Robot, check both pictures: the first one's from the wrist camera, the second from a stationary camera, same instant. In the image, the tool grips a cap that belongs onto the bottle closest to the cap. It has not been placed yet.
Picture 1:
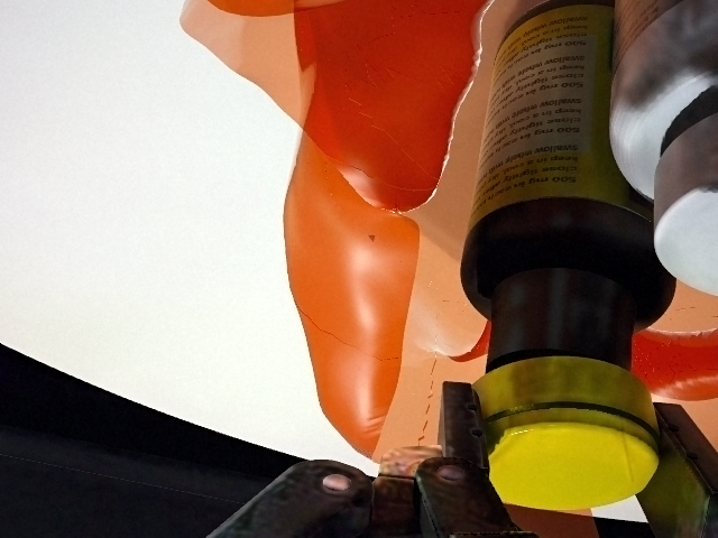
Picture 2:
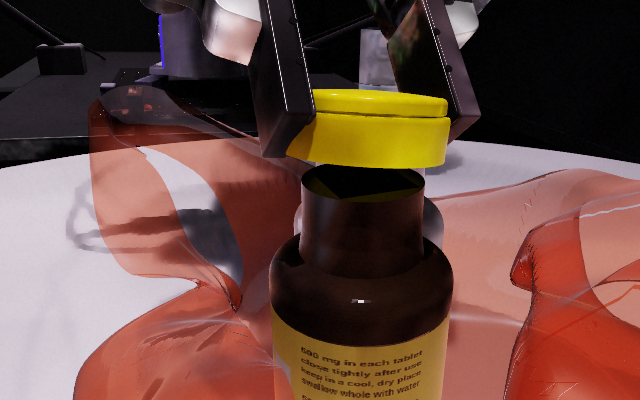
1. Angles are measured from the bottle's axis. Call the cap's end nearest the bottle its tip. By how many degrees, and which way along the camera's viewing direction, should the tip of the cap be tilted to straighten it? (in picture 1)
7° toward the camera
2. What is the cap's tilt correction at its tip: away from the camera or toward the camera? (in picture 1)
The tip needs 7° toward the camera.
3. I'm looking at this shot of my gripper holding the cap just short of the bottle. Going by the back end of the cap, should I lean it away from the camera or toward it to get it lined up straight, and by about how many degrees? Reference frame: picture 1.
Away from the camera, 7°
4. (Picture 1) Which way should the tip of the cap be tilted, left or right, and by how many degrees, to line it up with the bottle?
Right, 8 degrees
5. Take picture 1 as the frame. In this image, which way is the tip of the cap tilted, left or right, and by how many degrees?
Left, 8 degrees
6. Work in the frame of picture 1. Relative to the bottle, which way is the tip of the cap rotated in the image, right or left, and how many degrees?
Left, 8 degrees
